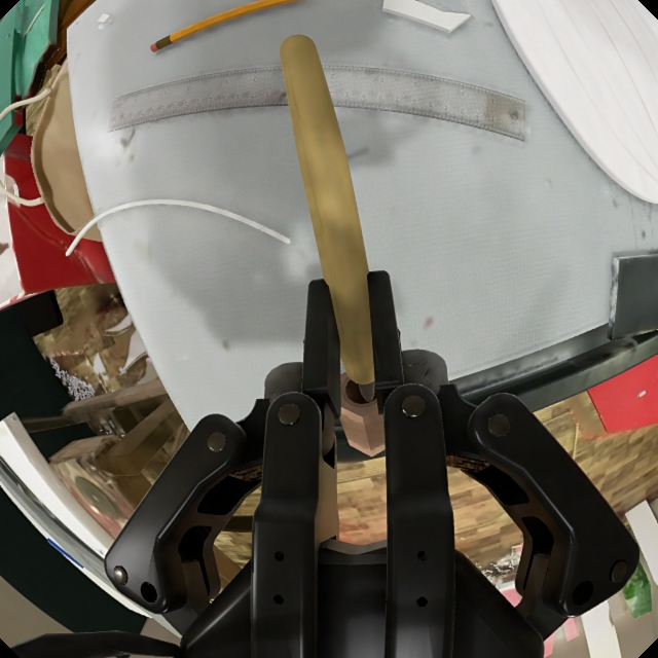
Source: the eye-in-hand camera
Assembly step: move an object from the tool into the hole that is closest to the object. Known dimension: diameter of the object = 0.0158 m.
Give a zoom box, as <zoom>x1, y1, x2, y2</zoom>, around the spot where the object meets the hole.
<zoom>290, 290, 450, 450</zoom>
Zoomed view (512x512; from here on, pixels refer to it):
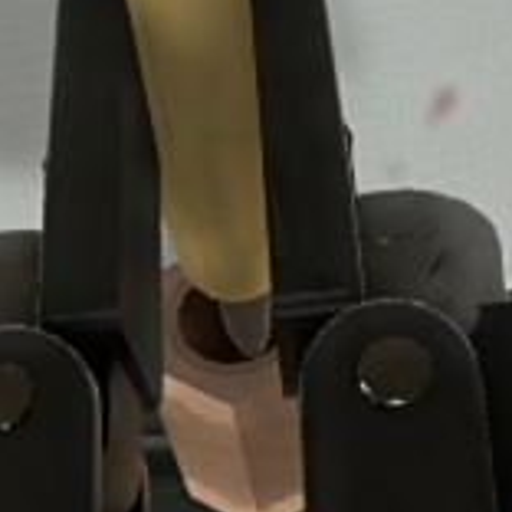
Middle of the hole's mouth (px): (233, 314)
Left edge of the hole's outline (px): (177, 325)

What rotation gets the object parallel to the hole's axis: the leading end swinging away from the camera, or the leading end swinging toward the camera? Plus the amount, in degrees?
Away, 5°

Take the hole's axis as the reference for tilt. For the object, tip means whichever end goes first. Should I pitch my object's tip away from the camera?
Yes.
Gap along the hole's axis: 4 mm
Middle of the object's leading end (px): (252, 346)
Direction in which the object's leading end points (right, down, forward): [0.19, 0.73, 0.65]
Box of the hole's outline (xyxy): [177, 266, 291, 364]

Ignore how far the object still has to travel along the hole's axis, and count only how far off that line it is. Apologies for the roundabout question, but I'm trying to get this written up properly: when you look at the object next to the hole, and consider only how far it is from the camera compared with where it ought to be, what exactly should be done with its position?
Move it farther from the camera

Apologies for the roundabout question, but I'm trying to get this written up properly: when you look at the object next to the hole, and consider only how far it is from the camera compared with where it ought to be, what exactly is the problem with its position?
It's too close to the camera
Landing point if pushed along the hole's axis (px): (254, 359)
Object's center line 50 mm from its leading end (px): (202, 66)
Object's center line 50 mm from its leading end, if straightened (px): (203, 92)
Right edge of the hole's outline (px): (290, 302)
